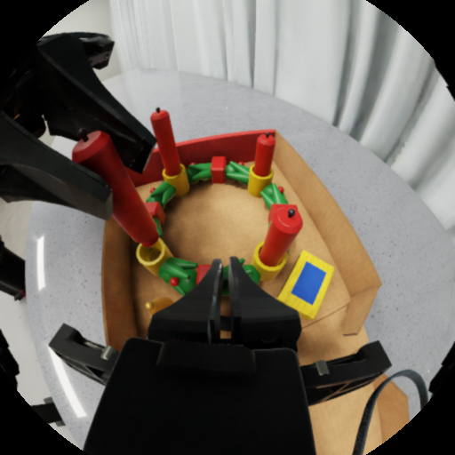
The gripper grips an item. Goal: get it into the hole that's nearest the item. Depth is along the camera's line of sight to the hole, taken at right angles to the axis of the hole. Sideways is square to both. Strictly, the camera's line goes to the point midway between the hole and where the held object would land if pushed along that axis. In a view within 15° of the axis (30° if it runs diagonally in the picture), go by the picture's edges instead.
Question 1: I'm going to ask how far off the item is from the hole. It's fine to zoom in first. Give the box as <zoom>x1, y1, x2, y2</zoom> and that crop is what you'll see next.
<zoom>90, 200, 220, 330</zoom>
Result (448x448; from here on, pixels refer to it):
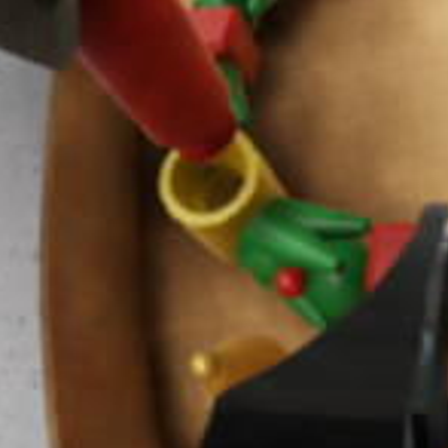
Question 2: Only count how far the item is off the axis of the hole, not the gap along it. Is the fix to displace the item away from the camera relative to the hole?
Yes
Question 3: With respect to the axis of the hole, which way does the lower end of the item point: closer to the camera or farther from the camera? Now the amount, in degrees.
farther, 1°
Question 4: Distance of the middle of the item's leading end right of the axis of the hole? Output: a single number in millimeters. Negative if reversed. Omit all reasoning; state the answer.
+4.8
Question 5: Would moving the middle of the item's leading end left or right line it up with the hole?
left
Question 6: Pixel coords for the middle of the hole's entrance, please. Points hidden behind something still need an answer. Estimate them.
x=207, y=173
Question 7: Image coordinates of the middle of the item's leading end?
x=208, y=134
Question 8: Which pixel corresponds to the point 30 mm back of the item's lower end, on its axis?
x=133, y=33
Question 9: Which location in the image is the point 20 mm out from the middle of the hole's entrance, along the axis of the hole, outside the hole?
x=170, y=128
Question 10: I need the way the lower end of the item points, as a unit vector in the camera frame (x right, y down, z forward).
[0.01, 0.51, 0.86]
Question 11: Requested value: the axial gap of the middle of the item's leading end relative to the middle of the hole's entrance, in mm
24.7 mm
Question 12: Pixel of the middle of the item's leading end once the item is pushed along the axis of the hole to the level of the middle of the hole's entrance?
x=250, y=191
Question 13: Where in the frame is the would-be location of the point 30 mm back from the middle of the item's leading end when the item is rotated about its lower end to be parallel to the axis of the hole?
x=135, y=29
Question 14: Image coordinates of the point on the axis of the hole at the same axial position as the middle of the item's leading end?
x=160, y=115
